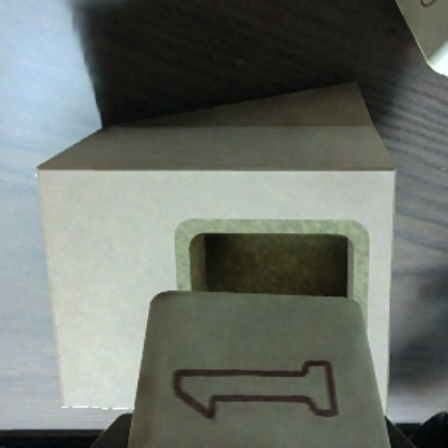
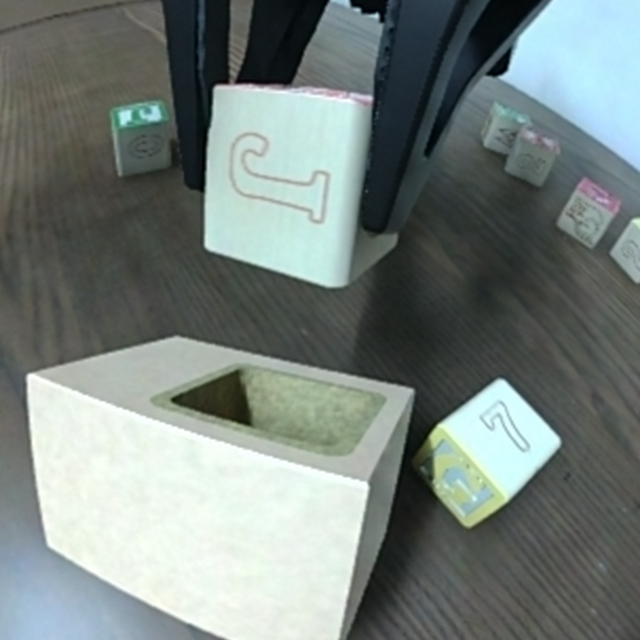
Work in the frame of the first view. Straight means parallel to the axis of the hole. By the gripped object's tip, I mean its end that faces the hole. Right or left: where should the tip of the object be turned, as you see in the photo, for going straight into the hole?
right

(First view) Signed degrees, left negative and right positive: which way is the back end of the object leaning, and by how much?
+8°

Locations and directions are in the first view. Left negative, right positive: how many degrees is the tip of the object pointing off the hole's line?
-8°

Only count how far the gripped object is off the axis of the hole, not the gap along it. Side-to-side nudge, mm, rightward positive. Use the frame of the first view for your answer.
2 mm

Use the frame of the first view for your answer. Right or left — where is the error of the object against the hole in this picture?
Left

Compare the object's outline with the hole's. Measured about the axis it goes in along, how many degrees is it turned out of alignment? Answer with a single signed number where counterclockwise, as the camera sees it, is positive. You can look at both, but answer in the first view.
-6 degrees

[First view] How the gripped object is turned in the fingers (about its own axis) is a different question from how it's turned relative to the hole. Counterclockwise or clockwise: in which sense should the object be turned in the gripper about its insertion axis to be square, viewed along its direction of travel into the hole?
Counterclockwise

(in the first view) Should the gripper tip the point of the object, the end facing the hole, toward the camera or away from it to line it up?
Away from it

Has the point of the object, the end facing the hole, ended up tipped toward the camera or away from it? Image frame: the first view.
Toward the camera

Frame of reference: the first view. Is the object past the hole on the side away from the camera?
No

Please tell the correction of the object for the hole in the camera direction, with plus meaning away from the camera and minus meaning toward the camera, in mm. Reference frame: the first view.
+6 mm

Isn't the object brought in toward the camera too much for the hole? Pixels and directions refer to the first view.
Yes
